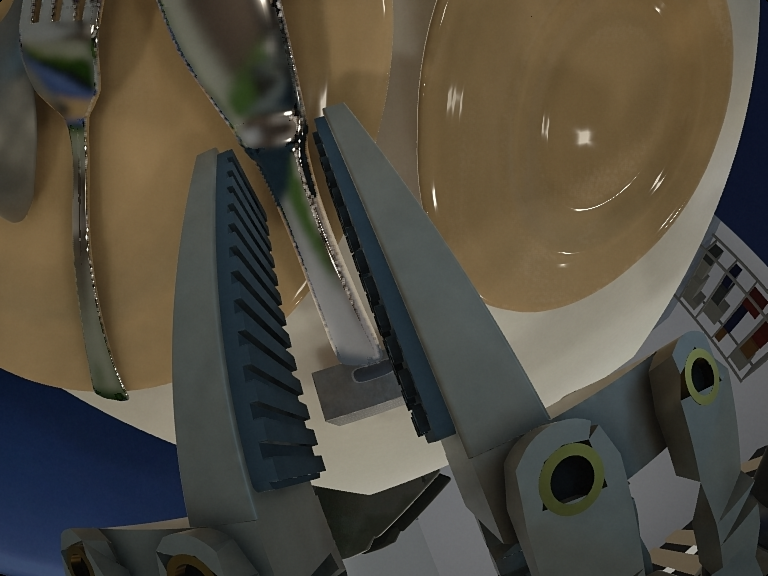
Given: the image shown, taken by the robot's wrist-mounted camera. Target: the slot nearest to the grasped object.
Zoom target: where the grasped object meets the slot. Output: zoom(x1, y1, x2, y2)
zoom(300, 270, 450, 420)
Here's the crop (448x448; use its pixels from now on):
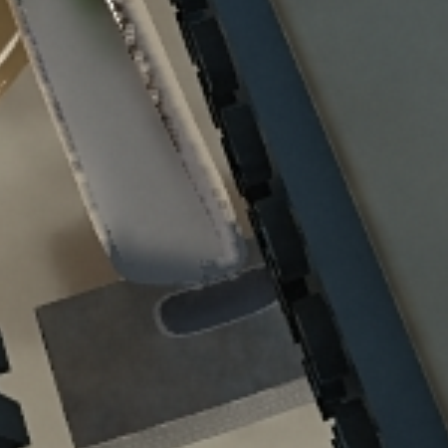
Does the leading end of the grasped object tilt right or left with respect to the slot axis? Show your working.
Leading end at x=187, y=275
50 mm back along its center line: x=117, y=107
If it were straight, that would be at x=141, y=157
The difference has a component of 27.5 px left
At about 9.45 px/mm, that's 27.5 / 9.45 = 2.9 mm
Its tail end leans asin(2.9 / 50) = 3° that way, so its leading end points right
Answer: Right
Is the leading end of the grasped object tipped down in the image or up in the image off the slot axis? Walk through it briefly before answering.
Leading end at x=187, y=275
50 mm back along its center line: x=117, y=107
If it were straight, that would be at x=141, y=157
The difference has a component of 51.3 px up in the image
At about 8.87 px/mm, that's 51.3 / 8.87 = 5.8 mm
Its tail end leans asin(5.8 / 50) = 7° that way, so its leading end points down in the image
Answer: Down
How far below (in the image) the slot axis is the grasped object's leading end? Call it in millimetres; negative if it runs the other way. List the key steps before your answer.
Leading end at x=187, y=275, slot at x=221, y=301
Gap along the axis ≈ 17.1 mm
Pushed straight in, it lands at x=197, y=299
Its miss has a component of 2.0 px up in the image
Scale that way ≈ 5.81 px/mm
Offset = 2.0 / 5.81 = 0.3 mm
Answer: -0.3
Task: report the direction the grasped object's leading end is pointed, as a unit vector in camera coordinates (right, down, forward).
[0.09, 0.55, 0.83]
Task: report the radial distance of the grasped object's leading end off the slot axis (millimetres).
3.9
